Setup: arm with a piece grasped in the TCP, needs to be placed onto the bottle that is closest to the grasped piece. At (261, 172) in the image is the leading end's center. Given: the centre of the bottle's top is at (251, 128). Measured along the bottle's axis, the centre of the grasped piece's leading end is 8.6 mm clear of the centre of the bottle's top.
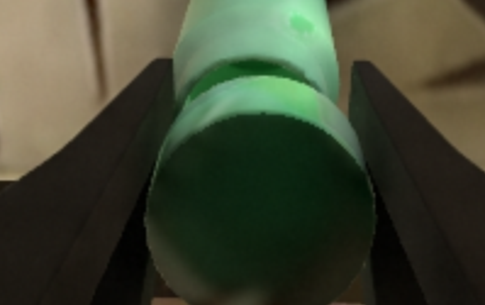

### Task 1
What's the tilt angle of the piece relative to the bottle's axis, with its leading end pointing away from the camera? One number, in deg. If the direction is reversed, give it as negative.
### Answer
+3
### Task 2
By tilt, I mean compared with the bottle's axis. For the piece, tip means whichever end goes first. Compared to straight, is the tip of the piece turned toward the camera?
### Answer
No
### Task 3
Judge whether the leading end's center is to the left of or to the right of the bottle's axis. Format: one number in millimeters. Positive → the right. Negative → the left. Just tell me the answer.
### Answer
+1.6
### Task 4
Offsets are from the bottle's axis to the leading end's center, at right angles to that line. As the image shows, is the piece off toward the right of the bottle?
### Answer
Yes
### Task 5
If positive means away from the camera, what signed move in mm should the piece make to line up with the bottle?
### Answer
-1.5 mm
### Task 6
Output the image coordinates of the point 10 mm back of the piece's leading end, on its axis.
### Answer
(261, 218)
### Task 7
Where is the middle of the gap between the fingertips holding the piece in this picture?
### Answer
(262, 88)
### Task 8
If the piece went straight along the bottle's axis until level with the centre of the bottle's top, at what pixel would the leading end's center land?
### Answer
(261, 137)
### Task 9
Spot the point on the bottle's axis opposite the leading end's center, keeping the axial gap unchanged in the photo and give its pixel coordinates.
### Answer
(250, 162)
